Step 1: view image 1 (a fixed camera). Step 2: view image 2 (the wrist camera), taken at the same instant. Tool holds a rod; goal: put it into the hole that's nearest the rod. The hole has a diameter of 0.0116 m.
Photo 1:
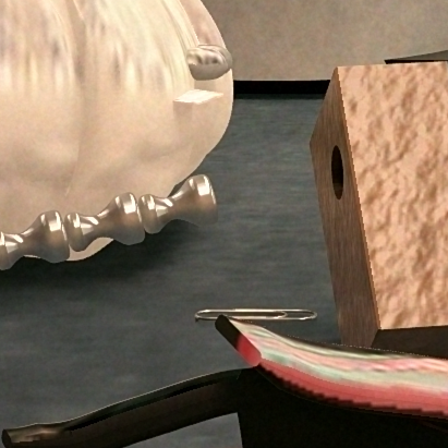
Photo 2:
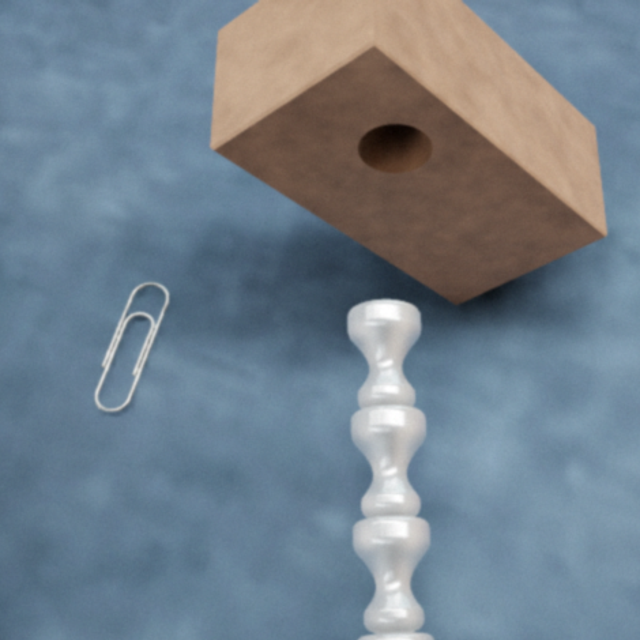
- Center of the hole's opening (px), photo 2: (395, 149)
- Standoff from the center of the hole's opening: 27 mm
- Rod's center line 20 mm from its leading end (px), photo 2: (387, 439)

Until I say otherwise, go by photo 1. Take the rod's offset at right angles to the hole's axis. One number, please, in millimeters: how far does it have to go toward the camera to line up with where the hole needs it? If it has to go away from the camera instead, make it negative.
+3 mm
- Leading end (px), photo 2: (383, 310)

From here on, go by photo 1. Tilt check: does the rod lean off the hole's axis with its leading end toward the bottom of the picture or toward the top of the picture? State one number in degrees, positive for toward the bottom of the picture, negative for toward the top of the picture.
-11
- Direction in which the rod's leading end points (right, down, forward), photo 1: [0.95, -0.24, 0.18]
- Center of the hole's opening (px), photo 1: (337, 172)

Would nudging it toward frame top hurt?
No
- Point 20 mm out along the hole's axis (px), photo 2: (397, 256)
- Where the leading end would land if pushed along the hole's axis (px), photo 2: (382, 168)
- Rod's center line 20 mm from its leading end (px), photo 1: (120, 221)

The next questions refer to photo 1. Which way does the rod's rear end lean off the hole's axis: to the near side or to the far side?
Far side
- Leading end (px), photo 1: (212, 198)
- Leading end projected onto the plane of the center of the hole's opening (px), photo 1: (335, 191)

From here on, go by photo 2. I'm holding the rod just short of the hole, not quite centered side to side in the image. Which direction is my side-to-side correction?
Rightward.

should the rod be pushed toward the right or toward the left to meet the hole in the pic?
toward the right

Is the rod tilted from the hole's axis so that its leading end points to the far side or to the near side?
Near side

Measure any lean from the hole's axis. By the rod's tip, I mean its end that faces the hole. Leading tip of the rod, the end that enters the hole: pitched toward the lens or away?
Toward the lens
